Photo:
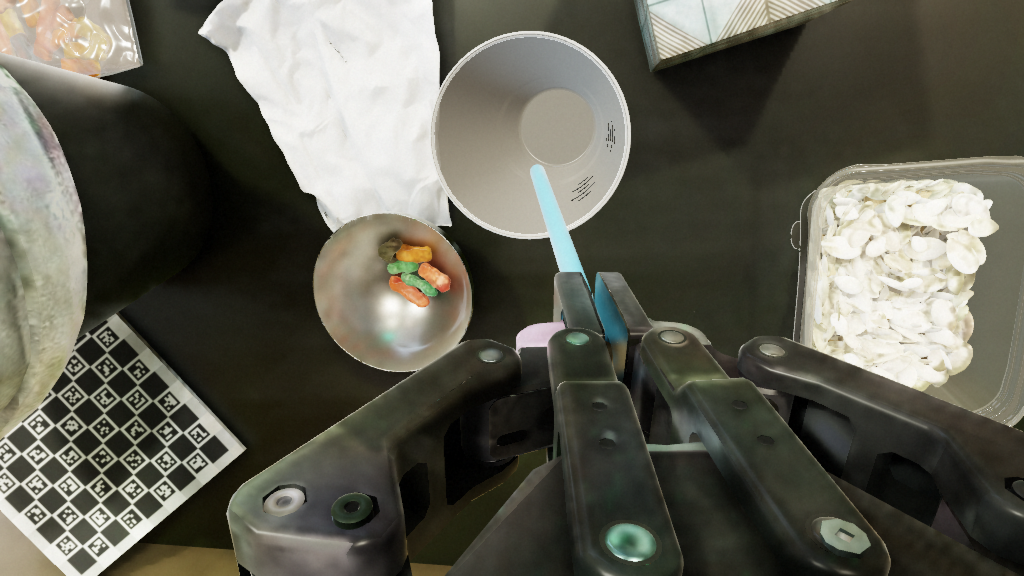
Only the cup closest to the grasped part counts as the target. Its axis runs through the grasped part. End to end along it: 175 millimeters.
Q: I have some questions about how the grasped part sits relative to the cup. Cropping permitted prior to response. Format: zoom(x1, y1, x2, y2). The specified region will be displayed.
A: zoom(320, 0, 810, 490)
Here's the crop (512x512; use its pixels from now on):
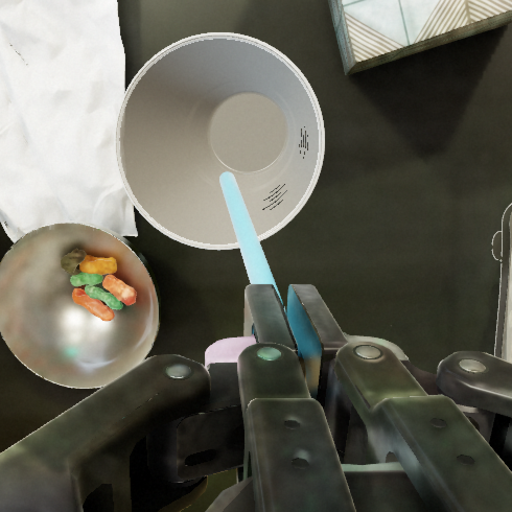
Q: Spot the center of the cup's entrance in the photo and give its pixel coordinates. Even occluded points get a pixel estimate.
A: (216, 145)
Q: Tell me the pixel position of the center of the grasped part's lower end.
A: (226, 178)
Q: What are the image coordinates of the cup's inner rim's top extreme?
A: (217, 36)
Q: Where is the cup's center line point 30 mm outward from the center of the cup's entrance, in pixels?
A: (206, 149)
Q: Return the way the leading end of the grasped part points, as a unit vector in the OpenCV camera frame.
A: [-0.06, -0.45, 0.89]
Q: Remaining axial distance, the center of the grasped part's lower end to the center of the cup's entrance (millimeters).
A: Unclear when looking along the axis: about 0 to 12 mm. A look from the side would help.
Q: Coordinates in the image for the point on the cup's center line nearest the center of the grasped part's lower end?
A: (215, 146)
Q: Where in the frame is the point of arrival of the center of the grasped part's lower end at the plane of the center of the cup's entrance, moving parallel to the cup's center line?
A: (227, 178)
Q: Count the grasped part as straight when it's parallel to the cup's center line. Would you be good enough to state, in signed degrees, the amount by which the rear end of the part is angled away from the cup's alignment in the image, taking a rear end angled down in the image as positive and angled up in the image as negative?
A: +11°
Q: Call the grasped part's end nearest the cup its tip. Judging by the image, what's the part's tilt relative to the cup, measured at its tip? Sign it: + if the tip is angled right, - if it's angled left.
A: -12°
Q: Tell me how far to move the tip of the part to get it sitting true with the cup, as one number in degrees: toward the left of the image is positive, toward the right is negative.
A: -12°
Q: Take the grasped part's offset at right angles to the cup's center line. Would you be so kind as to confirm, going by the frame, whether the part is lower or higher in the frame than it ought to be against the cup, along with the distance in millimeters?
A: Lower, 14.5 mm
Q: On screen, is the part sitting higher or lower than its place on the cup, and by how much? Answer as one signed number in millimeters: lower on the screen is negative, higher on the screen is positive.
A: -14.5 mm
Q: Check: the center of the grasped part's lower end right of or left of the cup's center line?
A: Right
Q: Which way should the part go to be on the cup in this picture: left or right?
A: left
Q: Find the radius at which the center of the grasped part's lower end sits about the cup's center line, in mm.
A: 15.5 mm
